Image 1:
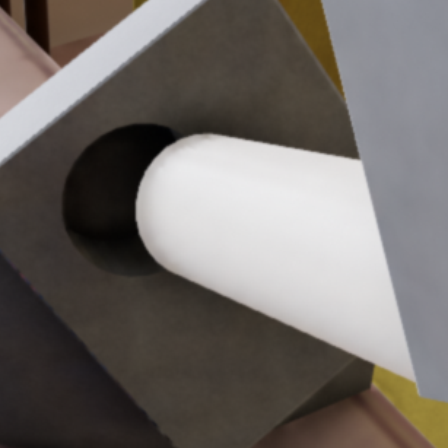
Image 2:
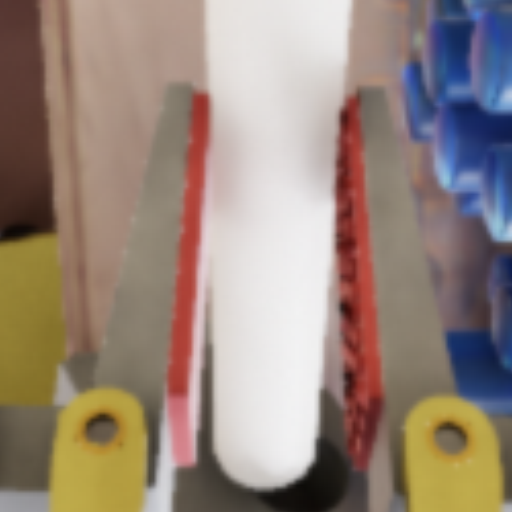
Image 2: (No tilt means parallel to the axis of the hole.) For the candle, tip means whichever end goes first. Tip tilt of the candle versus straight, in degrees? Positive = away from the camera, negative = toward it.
+8°
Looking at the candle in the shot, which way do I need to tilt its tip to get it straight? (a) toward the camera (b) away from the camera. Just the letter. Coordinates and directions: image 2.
a
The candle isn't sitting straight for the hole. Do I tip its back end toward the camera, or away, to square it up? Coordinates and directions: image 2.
Away
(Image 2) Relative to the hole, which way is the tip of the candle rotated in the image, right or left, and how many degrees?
Right, 9 degrees
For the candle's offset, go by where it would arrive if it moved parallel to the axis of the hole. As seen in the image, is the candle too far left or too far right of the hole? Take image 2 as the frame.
Too far left
